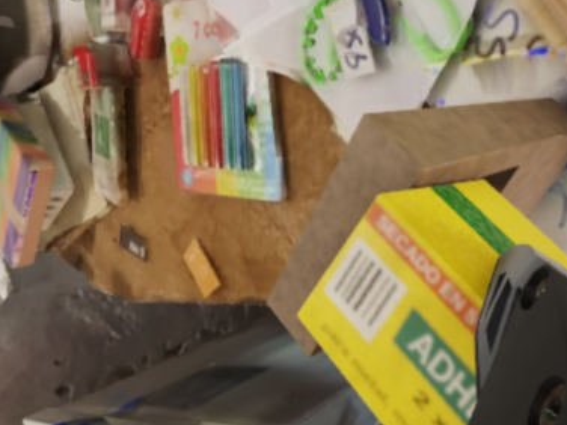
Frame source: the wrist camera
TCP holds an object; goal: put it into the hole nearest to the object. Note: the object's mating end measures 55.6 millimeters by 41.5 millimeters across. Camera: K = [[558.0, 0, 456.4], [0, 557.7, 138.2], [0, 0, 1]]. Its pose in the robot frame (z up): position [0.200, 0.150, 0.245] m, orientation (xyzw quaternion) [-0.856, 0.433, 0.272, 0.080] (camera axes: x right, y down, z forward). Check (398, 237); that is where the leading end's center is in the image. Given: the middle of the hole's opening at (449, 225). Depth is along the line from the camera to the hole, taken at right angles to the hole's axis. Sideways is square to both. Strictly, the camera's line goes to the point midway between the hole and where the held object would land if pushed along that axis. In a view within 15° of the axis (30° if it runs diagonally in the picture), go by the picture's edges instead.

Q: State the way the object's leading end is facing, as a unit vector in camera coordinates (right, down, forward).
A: [-0.70, -0.60, 0.38]
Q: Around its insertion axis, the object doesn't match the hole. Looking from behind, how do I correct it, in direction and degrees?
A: Counter-clockwise by 7°
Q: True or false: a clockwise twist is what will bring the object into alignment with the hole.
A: False
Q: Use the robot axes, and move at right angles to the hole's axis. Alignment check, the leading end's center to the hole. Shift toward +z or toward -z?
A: -z
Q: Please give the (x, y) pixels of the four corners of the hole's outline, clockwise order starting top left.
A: (430, 193), (519, 165), (462, 248), (365, 297)
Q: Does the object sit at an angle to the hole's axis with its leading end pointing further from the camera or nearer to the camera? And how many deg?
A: 1° further
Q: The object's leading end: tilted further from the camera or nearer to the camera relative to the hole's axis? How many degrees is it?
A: 1° further
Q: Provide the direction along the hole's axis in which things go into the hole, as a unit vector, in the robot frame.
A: [0.00, 1.00, 0.00]
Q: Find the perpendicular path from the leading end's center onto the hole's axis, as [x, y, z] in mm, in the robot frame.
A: [-6.9, 0.0, -33.7]
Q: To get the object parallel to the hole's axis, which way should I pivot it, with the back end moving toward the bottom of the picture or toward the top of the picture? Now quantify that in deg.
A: 0°
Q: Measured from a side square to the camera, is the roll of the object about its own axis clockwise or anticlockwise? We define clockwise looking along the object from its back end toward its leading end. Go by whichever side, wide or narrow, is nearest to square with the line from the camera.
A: Anticlockwise
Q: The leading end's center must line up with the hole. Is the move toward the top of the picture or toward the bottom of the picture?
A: Up
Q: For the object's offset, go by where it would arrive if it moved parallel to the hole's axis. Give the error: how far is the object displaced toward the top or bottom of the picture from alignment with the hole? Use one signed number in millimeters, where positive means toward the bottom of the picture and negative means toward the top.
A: +13.6 mm
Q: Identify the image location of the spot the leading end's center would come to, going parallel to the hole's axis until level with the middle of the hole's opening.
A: (396, 235)
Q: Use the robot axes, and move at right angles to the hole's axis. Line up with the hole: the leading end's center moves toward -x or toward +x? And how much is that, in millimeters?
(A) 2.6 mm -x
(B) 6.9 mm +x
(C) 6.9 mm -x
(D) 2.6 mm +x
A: C
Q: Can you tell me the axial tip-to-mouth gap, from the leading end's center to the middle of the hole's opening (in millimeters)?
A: 1.0
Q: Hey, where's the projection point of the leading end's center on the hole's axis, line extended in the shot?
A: (451, 227)
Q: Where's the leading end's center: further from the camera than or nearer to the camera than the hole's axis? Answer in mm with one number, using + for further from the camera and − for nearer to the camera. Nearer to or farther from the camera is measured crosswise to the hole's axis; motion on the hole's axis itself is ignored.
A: -31.6
